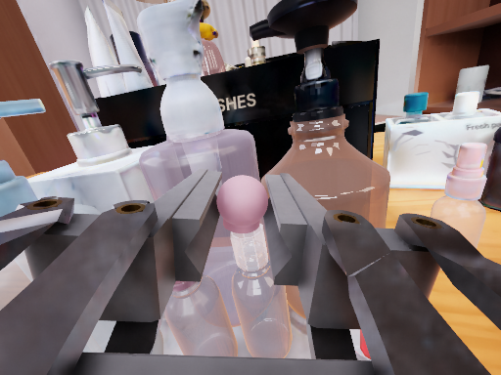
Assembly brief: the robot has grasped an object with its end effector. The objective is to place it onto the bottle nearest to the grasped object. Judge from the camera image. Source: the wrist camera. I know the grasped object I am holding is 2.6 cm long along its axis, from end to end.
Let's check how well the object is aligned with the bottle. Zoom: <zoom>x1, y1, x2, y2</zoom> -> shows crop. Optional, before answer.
<zoom>180, 150, 280, 250</zoom>
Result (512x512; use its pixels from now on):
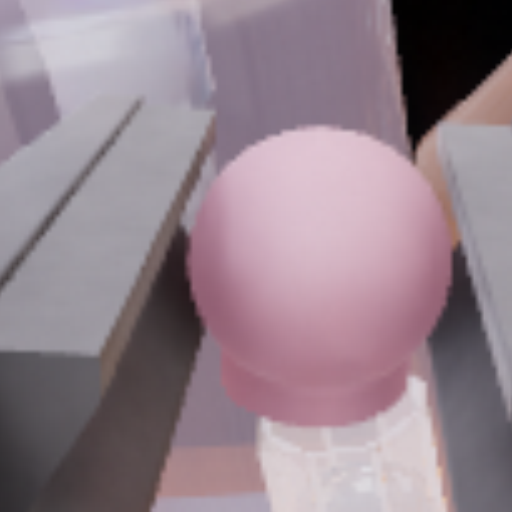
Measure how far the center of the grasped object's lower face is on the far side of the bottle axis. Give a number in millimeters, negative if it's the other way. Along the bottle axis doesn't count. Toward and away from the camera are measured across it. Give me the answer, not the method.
0.3
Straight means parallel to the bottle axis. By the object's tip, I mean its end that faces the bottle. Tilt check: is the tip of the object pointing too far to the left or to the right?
left
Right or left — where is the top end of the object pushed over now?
It is pushed over to the right.
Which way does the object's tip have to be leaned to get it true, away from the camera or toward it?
Toward
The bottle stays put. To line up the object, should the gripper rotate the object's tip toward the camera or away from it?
Rotate the tip 3° toward the camera.
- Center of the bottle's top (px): (342, 404)
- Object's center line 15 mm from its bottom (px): (321, 240)
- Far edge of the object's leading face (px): (305, 322)
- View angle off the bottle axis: 57°
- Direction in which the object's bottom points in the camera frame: [-0.06, 0.91, 0.41]
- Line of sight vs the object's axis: 56°
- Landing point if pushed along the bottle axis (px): (321, 407)
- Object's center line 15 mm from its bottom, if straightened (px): (286, 240)
